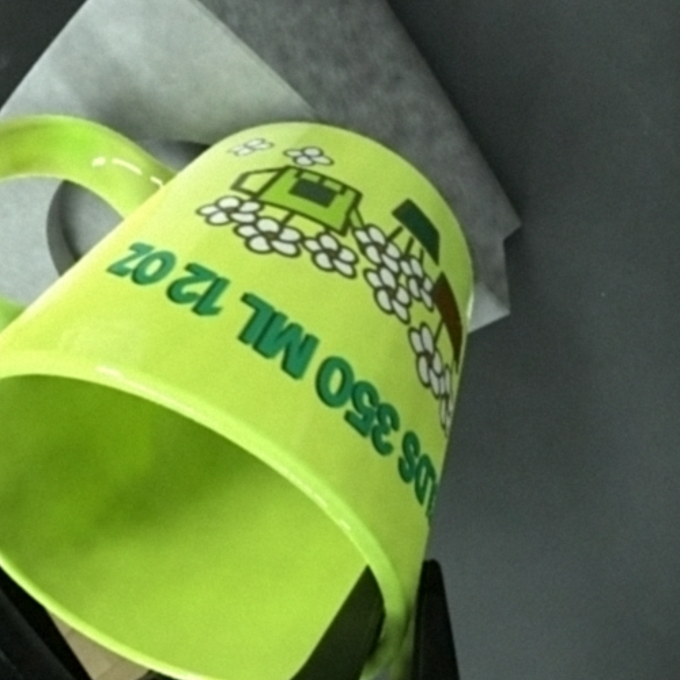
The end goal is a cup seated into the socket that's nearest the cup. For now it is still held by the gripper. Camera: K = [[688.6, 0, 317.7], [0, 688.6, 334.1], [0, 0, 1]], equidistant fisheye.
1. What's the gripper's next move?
Swing the cup's back end 12.6° right and 9.7° away from the camera, pivoting on its leading end. Shift the cup 34 mm left and 22 mm away from the camera. Then push it straight in.
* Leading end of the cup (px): [312, 274]
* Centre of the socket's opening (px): [188, 268]
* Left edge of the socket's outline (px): [46, 231]
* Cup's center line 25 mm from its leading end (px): [281, 328]
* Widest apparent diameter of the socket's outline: 303 px
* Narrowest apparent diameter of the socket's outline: 213 px
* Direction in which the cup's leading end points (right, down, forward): [0.28, -0.57, 0.78]
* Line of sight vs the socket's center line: 46.6°
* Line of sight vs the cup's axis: 34.8°
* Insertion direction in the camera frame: [0.12, -0.75, 0.65]
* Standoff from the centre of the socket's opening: 11 mm
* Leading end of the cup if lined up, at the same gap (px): [178, 295]
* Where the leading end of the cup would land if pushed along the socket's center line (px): [317, 246]
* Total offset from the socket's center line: 40 mm
